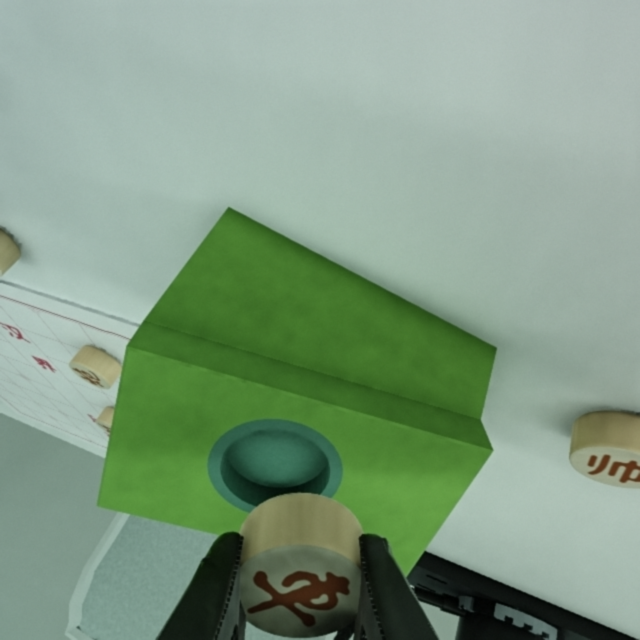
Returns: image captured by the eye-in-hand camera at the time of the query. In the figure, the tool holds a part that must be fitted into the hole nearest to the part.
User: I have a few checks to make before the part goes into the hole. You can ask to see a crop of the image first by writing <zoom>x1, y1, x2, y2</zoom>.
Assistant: <zoom>110, 320, 430, 640</zoom>
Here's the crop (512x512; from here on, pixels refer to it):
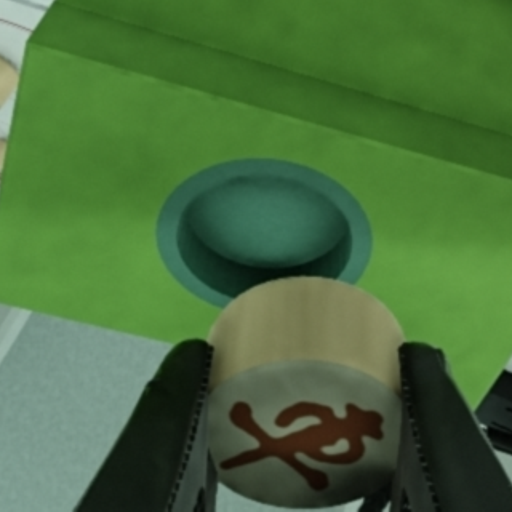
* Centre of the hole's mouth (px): (264, 242)
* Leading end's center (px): (306, 348)
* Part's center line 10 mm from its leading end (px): (304, 420)
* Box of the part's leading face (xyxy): [207, 272, 406, 416]
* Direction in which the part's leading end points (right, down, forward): [0.00, -0.42, 0.91]
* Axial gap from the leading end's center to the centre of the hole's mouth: 24 mm
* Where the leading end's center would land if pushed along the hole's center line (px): (313, 210)
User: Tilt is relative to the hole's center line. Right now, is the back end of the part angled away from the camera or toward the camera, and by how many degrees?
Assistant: Toward the camera, 4 degrees
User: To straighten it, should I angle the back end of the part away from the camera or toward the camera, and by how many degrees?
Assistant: Away from the camera, 4 degrees
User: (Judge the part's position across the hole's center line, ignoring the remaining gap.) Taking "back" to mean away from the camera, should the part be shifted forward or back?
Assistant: back
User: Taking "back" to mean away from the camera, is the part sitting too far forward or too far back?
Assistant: too far forward
